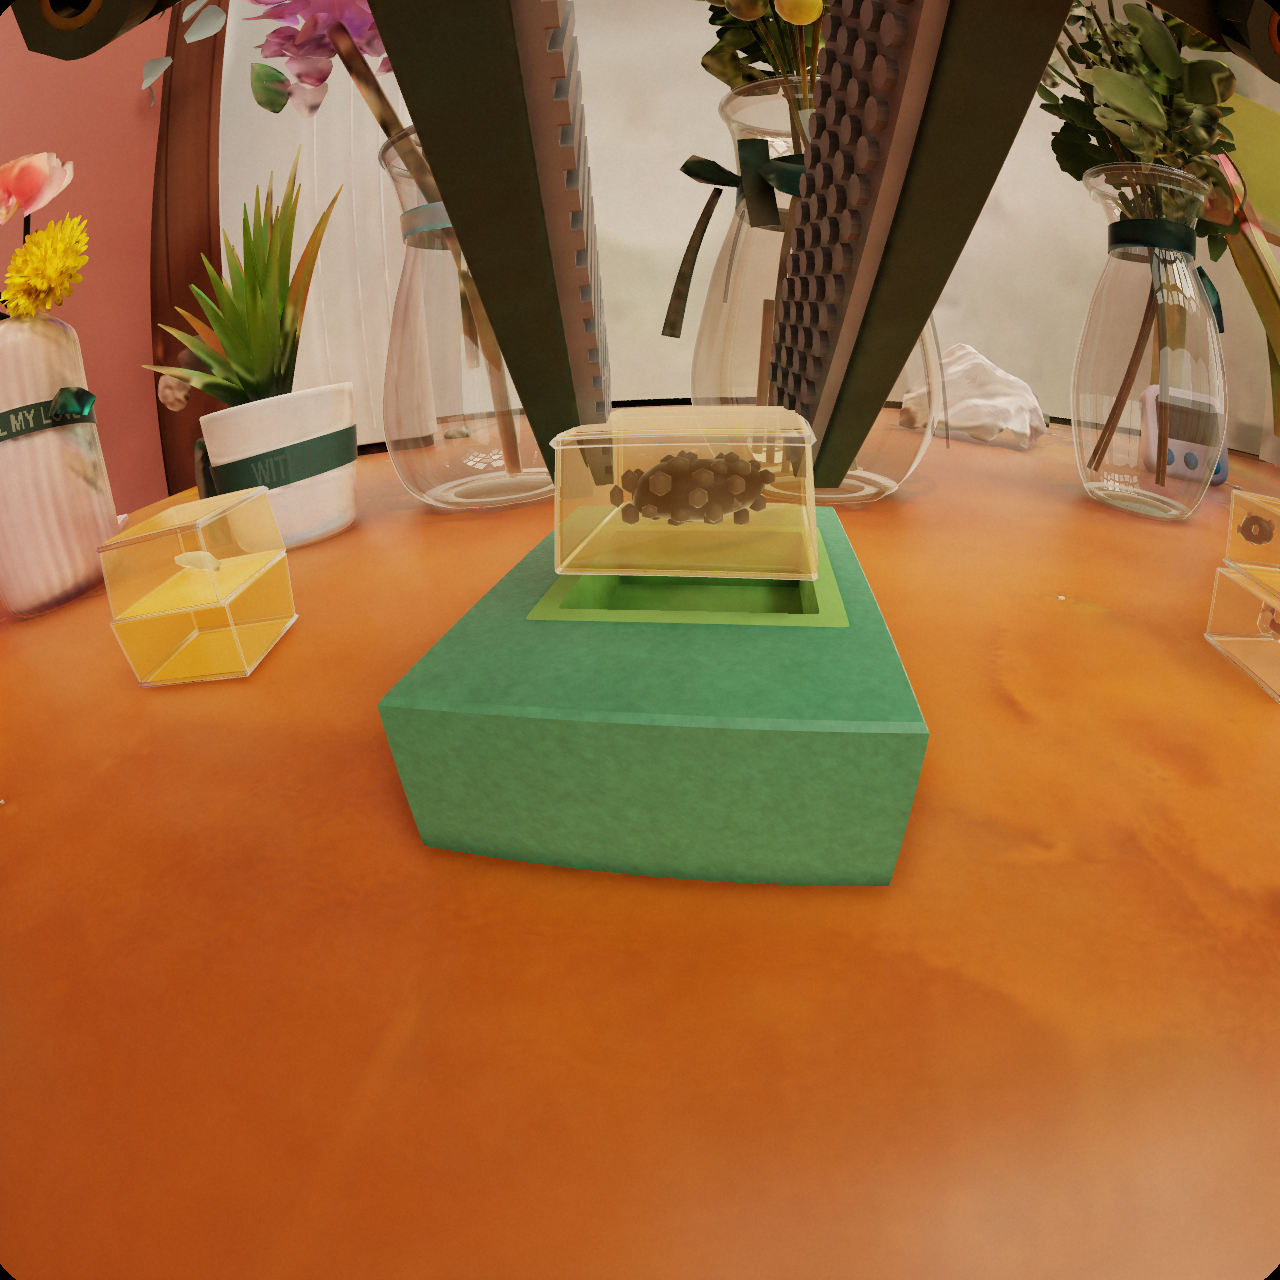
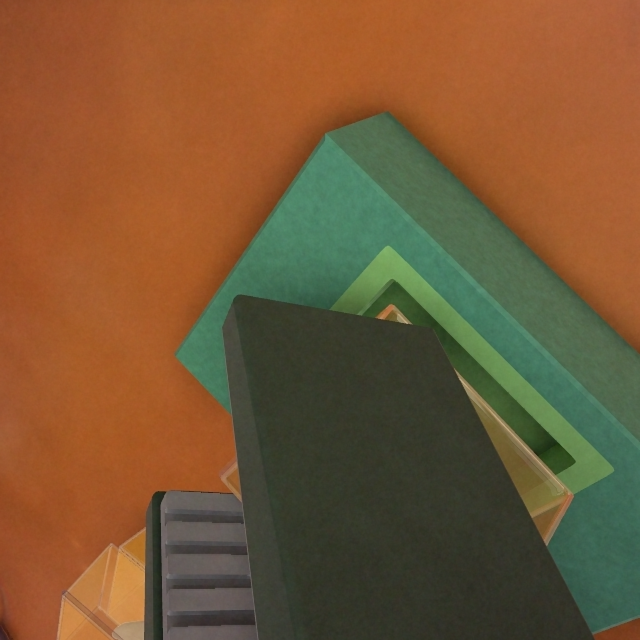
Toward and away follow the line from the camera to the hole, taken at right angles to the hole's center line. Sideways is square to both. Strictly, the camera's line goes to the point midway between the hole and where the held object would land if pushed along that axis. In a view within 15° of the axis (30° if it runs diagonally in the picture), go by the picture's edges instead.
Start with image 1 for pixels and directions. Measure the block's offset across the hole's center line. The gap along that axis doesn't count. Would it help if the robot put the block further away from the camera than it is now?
Yes
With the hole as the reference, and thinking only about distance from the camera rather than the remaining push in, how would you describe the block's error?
Closer to the camera than the target
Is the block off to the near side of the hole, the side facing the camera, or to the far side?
near
